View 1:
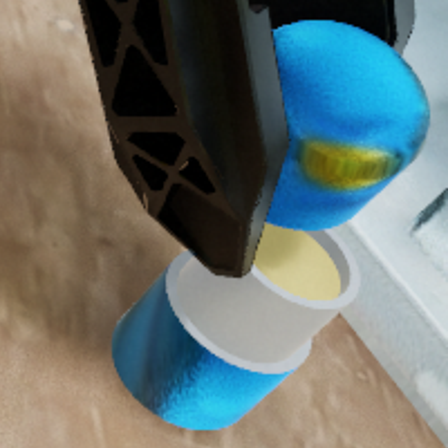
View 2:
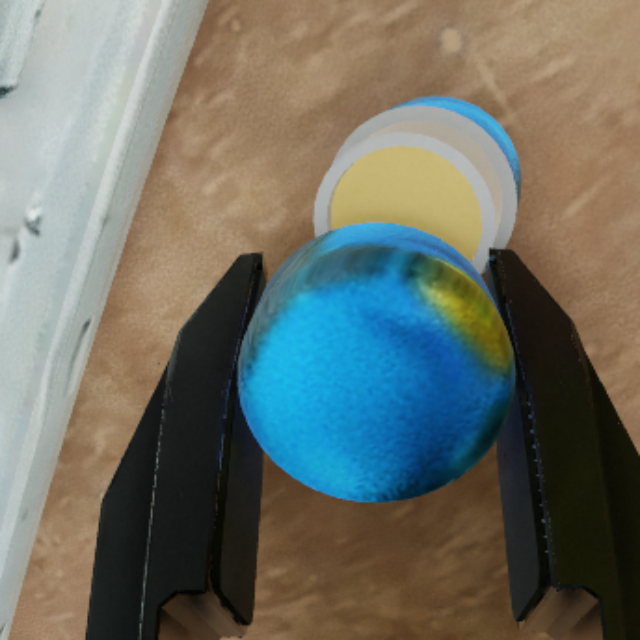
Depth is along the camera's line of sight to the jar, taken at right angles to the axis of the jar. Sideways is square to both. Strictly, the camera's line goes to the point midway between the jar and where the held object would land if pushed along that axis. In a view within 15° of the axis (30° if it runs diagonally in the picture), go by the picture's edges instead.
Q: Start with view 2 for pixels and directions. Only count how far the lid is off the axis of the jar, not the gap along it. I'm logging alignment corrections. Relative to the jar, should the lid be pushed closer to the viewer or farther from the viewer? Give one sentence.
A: It should be pushed closer to the viewer.

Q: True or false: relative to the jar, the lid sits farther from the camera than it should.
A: True

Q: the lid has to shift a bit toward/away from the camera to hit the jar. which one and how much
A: toward, 12.6 mm

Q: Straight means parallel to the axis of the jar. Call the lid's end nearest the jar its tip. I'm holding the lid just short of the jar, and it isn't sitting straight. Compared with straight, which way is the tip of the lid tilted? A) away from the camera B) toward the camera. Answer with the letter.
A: A

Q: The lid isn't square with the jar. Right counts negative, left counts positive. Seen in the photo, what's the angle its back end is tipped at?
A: -9°
